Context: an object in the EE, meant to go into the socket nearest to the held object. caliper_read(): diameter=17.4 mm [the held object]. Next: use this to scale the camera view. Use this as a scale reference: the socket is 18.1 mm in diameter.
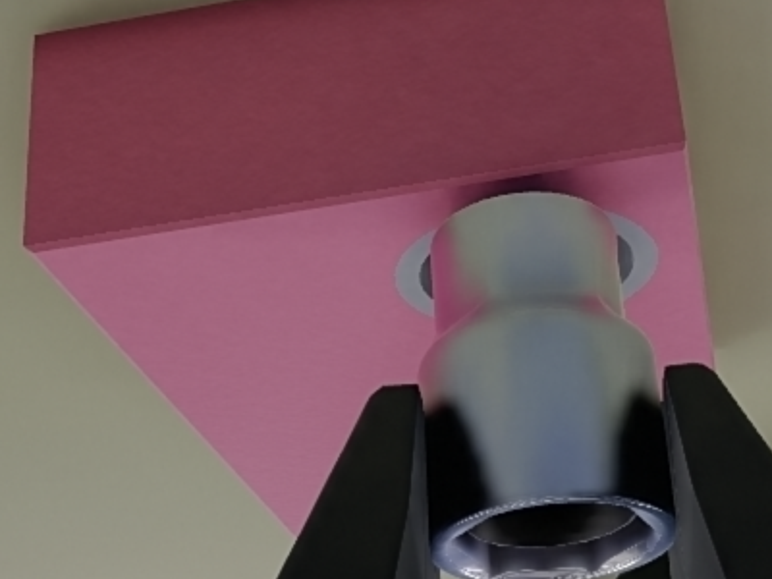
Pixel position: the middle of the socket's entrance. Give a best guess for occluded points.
(526, 270)
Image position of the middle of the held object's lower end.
(522, 241)
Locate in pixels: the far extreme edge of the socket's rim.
(531, 317)
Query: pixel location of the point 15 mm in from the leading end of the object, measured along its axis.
(541, 418)
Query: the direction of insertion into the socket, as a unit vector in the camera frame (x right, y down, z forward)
[-0.08, -0.90, 0.44]
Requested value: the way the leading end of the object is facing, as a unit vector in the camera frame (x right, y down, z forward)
[-0.08, -0.88, 0.47]
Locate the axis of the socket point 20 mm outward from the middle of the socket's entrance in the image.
(548, 495)
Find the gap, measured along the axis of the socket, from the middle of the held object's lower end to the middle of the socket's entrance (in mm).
4
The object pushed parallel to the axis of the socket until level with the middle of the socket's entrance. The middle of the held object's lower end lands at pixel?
(518, 200)
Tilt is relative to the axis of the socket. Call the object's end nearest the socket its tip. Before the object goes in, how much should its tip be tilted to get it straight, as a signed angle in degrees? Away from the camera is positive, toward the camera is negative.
-2°
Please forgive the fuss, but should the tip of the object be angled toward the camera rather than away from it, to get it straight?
Yes
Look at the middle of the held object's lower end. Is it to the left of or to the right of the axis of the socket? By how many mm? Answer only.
0 mm
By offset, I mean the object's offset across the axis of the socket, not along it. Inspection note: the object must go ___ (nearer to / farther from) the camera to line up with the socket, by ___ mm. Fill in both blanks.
Farther from, 12 mm
